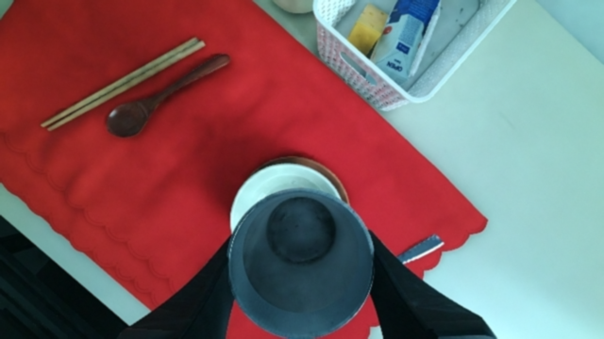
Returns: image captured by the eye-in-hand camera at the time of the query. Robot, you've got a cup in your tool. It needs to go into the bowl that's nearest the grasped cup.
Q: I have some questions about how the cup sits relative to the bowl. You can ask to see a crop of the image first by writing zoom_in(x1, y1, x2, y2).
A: zoom_in(190, 100, 410, 320)
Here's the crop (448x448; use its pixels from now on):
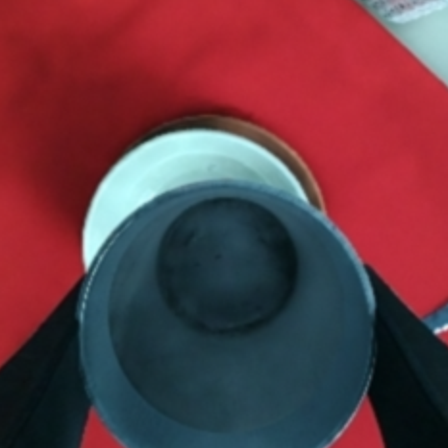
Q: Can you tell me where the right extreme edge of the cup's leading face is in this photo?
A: [294, 264]
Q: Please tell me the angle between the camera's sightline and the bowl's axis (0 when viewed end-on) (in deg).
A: 15
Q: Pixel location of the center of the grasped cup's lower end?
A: [226, 264]
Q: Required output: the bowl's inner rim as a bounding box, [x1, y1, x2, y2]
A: [88, 136, 310, 356]
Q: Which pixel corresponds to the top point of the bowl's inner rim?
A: [199, 135]
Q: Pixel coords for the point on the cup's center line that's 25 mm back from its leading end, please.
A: [226, 278]
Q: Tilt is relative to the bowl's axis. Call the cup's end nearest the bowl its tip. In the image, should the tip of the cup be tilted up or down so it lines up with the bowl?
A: up
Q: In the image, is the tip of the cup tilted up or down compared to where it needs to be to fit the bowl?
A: down
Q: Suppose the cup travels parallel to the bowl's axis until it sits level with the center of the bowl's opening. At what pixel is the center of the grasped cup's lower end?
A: [227, 234]
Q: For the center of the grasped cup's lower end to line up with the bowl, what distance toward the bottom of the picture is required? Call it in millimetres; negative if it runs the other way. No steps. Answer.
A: 6.7
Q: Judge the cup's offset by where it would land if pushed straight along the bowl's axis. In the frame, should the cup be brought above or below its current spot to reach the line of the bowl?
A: Below
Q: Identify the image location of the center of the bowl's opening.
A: [199, 246]
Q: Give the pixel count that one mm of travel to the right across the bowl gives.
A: 1.8
